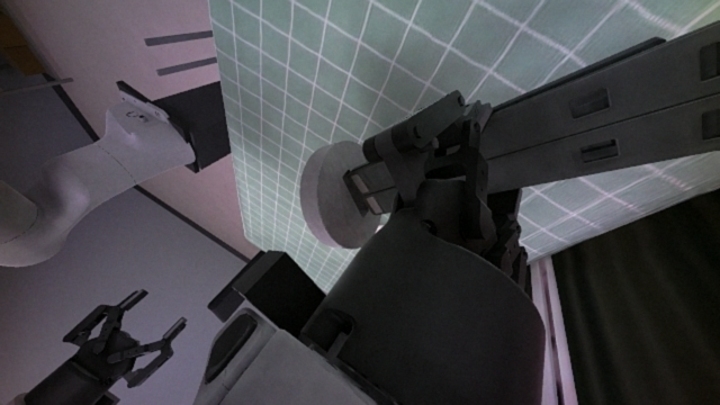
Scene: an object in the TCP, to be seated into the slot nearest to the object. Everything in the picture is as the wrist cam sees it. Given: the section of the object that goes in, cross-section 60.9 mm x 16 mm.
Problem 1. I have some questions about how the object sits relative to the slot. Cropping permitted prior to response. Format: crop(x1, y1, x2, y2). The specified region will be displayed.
crop(250, 0, 650, 400)
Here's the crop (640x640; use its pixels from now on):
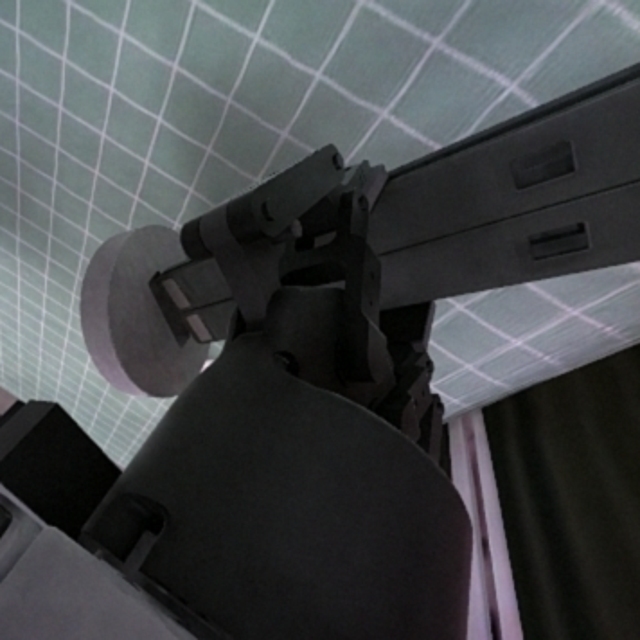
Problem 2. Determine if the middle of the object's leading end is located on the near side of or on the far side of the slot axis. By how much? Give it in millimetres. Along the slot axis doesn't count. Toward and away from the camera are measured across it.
Unclear from this view: probably between 3.0 mm to the near side and 7.0 mm to the far side. A closer look or another angle would help.
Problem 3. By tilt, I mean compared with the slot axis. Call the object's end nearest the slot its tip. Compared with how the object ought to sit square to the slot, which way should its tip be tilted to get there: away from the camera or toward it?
Toward it
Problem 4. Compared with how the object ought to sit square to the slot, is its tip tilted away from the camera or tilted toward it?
Away from the camera
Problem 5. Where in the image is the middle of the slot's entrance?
[170, 311]
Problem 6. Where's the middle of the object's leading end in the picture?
[181, 308]
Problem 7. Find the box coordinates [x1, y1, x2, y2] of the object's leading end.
[153, 271, 205, 344]
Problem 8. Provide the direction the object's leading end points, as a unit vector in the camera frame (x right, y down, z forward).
[-0.69, 0.18, 0.70]
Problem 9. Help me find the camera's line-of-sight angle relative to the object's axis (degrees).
47.0
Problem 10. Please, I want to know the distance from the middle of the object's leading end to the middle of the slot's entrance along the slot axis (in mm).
10.5
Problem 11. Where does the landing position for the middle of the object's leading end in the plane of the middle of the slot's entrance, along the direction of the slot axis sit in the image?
[169, 309]
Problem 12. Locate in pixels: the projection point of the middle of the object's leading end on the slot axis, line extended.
[181, 310]
